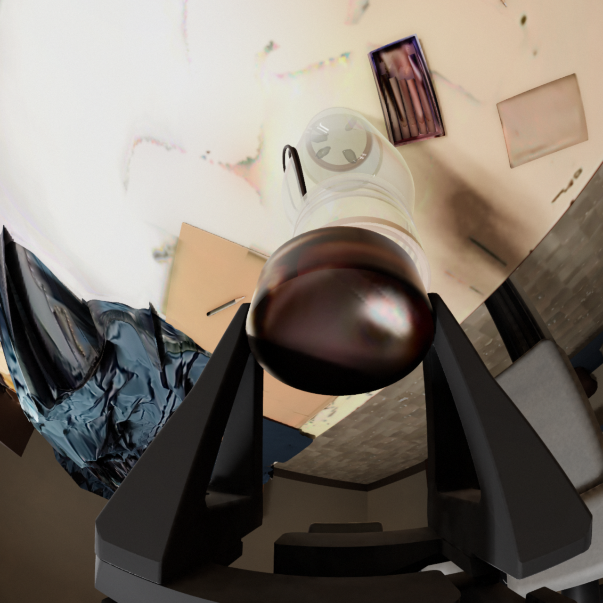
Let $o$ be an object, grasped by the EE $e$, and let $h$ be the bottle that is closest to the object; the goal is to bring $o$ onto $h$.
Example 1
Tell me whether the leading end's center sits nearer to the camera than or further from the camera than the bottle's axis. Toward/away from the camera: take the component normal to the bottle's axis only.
further
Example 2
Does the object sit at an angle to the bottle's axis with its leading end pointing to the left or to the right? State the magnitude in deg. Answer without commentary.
0.7° left
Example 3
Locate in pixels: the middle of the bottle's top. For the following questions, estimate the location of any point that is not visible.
x=360, y=289
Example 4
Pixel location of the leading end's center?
x=339, y=299
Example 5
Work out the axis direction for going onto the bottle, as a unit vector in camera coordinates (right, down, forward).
[0.08, -0.65, 0.75]
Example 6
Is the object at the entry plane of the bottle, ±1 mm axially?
yes
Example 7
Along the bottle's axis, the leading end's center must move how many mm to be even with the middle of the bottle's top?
0.4 mm
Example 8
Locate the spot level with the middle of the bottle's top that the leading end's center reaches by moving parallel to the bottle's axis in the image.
x=339, y=298
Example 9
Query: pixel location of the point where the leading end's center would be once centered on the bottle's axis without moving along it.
x=360, y=290
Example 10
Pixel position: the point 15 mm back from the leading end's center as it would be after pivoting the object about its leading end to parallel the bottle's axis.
x=340, y=333
